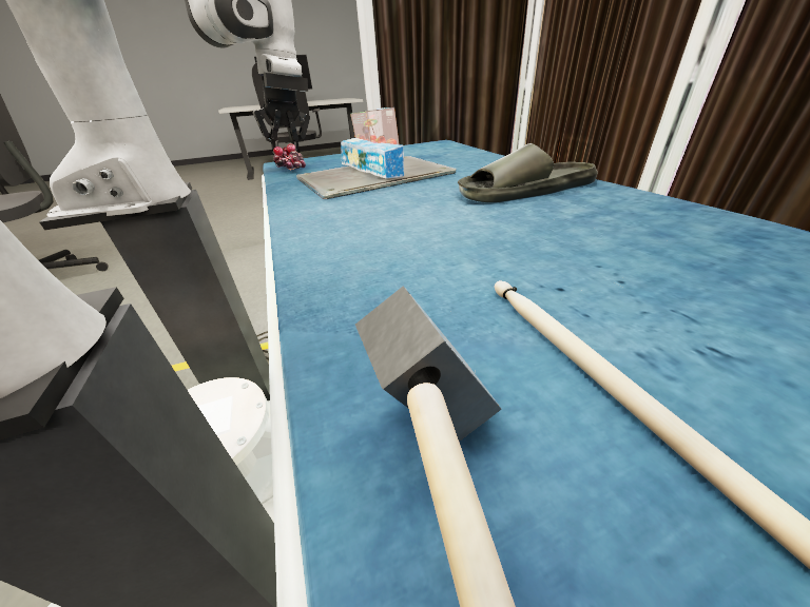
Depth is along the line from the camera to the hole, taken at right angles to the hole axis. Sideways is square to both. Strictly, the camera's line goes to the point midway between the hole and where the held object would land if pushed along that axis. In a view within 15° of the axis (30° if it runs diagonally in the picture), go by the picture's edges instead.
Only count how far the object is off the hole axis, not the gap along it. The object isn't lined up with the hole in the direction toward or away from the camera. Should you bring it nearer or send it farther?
Farther
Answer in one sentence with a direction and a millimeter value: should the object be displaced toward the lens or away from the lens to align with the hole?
It should be displaced 3.9 mm away from the lens.
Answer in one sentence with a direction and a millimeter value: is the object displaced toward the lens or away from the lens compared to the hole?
It is displaced 3.9 mm toward the lens.
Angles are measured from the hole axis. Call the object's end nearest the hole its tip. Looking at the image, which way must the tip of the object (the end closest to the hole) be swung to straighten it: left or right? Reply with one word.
left
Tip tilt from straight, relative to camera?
10° toward the camera.
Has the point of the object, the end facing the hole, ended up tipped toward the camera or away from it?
Toward the camera
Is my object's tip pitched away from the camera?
No.
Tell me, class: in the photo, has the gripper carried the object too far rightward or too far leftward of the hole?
It has carried it too far leftward.
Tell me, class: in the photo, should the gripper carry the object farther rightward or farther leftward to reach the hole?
It should carry it farther rightward.
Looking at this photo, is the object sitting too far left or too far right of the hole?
It's sitting too far left.
